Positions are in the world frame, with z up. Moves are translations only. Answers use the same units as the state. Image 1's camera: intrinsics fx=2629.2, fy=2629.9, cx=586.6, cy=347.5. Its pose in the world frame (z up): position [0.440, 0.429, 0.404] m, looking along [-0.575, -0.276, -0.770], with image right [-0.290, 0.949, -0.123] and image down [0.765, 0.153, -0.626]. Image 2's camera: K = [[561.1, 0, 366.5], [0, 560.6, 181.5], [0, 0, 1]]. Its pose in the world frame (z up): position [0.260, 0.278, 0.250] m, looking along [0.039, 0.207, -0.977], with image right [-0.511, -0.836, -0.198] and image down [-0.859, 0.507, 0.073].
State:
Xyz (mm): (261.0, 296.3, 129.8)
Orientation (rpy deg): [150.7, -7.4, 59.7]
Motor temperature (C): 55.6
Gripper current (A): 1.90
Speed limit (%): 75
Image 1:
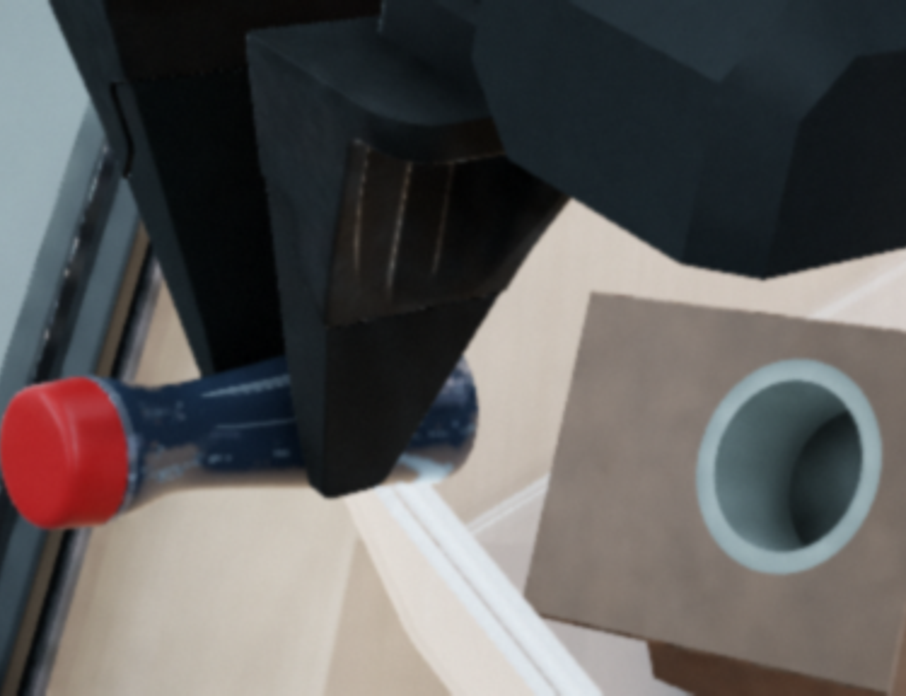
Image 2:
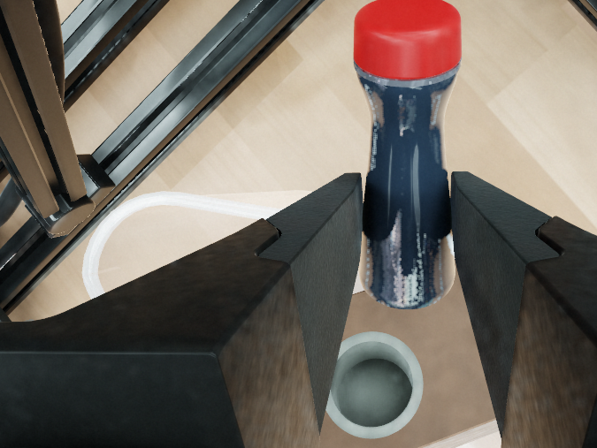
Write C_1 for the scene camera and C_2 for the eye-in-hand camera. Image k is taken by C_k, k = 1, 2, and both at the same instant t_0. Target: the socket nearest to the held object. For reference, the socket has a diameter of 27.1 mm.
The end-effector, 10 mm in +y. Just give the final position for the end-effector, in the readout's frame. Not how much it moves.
(261.0, 306.3, 129.8)

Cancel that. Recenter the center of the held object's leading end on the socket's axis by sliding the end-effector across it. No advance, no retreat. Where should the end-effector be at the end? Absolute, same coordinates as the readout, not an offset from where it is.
(259.9, 310.7, 137.2)
